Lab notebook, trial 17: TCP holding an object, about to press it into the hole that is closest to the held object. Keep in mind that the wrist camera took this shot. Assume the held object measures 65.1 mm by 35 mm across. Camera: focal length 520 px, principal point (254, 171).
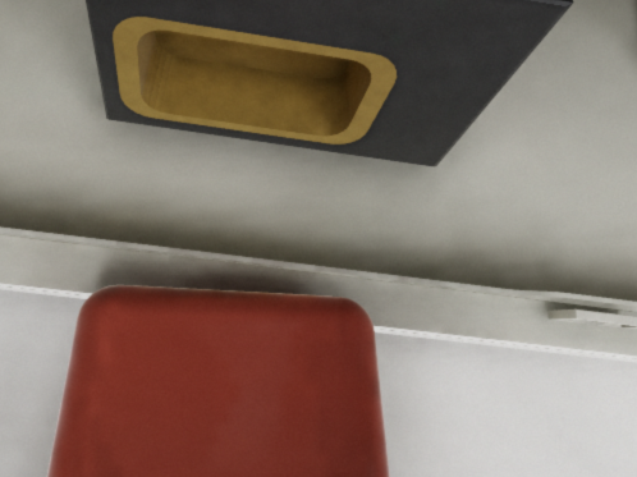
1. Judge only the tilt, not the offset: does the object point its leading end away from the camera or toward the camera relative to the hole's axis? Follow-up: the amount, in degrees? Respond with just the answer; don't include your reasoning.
0 degrees
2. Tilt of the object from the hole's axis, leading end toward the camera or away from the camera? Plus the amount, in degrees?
0 degrees
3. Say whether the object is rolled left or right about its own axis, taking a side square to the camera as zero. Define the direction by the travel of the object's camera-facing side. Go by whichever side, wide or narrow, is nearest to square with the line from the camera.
Right
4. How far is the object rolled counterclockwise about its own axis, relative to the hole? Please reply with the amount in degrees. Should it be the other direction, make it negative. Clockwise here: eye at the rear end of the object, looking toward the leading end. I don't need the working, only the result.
0
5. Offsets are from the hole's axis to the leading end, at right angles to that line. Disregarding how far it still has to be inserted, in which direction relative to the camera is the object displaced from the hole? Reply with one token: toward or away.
away
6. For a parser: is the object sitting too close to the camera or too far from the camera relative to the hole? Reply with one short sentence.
It is too far from the camera.
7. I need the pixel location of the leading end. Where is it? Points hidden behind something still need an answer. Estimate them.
(227, 304)
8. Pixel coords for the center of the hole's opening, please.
(250, 89)
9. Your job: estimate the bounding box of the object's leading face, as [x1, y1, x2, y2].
[97, 278, 360, 325]
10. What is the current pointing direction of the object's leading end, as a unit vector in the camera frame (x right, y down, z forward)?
[0.01, -0.85, 0.52]
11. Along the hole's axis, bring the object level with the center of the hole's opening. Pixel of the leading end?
(249, 100)
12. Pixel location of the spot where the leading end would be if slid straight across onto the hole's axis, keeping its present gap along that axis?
(228, 297)
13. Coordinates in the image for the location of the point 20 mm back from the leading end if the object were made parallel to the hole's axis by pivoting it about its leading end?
(217, 393)
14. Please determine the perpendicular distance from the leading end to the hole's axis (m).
0.0054
